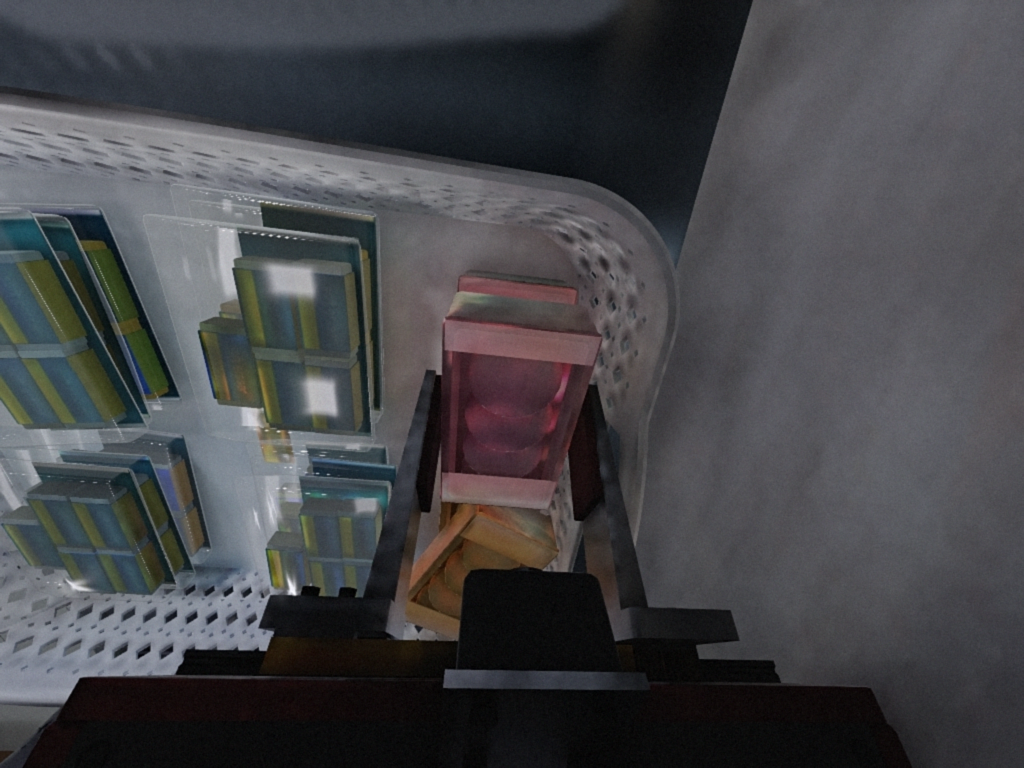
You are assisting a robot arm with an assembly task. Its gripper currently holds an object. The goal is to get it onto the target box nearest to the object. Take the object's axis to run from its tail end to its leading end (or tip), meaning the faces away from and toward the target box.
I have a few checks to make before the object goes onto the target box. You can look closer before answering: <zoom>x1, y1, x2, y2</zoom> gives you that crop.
<zoom>290, 210, 660, 580</zoom>
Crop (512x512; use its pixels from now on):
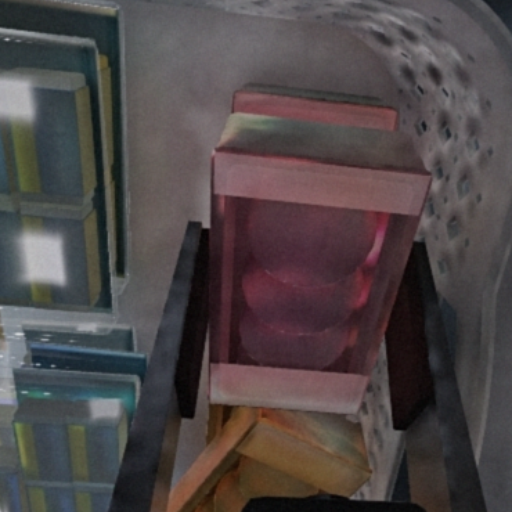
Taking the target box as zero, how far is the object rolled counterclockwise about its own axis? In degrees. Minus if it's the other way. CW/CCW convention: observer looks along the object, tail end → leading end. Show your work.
Across its leading end, its midline runs from (222, 251) to (378, 266)
Matched to the target box, that would run from (222, 251) to (378, 266)
So it's rolled about 0°
So: 0
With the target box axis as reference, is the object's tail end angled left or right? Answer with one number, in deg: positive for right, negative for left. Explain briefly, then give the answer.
Leading end at (301, 259)
20 mm back along its center line: (300, 305)
If it were straight, that would be at (302, 293)
The difference has a component of 1.9 px left
At about 3.68 px/mm, that's 1.9 / 3.68 = 0.5 mm
Its tail end leans asin(0.5 / 20) = 1° that way, so its leading end points right
So: -1
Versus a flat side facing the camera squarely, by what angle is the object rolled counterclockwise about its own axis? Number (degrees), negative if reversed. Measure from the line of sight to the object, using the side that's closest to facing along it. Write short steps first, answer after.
Across its leading end, its midline runs from (222, 251) to (378, 266)
Square to the camera, that would run from (222, 258) to (379, 260)
So it's rolled about 6° clockwise
So: -6
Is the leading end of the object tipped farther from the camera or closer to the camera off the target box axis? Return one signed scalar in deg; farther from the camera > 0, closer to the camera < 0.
-11
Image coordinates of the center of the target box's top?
(299, 239)
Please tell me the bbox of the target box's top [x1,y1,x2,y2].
[217, 87, 402, 357]
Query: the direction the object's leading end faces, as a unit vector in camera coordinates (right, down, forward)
[0.00, -0.60, 0.80]
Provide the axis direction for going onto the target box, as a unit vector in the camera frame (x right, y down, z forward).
[-0.02, -0.43, 0.90]
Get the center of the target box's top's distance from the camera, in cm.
16.8 cm
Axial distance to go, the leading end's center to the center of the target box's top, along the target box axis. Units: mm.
14.1 mm
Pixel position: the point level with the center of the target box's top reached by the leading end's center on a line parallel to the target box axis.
(300, 239)
